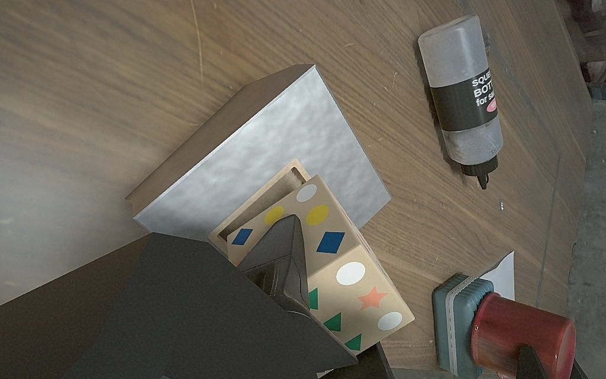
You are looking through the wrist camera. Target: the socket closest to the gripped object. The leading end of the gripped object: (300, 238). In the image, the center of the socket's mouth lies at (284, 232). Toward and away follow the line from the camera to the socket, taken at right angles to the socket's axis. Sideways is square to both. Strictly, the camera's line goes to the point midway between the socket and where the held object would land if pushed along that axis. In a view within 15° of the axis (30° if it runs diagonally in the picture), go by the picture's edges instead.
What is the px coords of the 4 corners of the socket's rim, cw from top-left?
(215, 236), (294, 165), (342, 229), (276, 291)
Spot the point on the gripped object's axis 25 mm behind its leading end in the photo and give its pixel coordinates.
(312, 269)
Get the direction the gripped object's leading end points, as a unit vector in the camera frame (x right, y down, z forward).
[-0.23, -0.48, 0.84]
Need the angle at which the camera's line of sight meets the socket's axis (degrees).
34.7 deg
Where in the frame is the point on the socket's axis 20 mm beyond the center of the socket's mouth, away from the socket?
(298, 247)
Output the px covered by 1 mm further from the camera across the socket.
1.4
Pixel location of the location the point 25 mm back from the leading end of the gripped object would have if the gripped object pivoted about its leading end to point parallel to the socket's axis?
(322, 260)
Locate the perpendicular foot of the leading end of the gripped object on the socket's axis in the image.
(299, 248)
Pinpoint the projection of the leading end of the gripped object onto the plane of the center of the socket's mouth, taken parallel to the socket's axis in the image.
(285, 223)
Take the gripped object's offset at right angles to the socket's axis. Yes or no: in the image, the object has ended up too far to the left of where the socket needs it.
No
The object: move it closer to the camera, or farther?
Farther
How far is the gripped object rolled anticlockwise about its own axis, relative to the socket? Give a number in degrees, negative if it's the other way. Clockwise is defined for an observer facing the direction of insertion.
0.2
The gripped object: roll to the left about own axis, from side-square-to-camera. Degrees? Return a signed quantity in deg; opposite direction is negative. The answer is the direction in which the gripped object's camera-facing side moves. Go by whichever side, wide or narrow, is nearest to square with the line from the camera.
16.4
